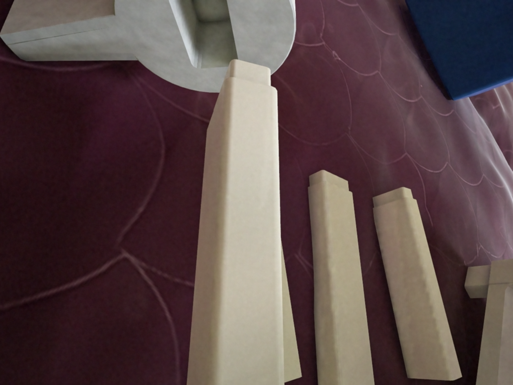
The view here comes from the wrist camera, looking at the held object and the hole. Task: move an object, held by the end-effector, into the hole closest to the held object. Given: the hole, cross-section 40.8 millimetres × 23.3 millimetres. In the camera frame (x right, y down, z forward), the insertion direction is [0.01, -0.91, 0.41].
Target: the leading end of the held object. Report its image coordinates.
(239, 92)

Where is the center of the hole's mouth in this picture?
(206, 33)

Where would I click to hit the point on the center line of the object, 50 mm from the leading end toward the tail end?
(236, 200)

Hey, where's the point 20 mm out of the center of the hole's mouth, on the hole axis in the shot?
(203, 67)

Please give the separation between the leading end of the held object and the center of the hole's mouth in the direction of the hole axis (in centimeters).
2.89 cm

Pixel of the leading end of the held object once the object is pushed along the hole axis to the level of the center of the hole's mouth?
(241, 42)

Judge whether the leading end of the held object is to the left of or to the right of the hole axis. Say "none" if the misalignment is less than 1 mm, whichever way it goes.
right

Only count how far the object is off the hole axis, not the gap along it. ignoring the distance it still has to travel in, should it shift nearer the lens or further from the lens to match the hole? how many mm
nearer the lens, 2.8 mm

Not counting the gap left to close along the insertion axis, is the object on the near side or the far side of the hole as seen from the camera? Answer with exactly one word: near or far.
far

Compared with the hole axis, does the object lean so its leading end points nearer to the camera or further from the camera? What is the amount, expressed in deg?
further, 1°

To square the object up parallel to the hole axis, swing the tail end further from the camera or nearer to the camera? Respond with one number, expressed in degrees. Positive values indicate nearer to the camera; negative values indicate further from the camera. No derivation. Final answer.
-1

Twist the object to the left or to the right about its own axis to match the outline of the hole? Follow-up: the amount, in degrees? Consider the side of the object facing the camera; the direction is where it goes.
left, 24°

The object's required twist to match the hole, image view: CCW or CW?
CCW

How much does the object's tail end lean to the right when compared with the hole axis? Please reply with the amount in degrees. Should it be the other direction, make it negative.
0

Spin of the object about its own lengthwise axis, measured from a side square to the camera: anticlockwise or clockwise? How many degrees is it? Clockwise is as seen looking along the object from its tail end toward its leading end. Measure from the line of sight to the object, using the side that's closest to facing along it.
clockwise, 15°
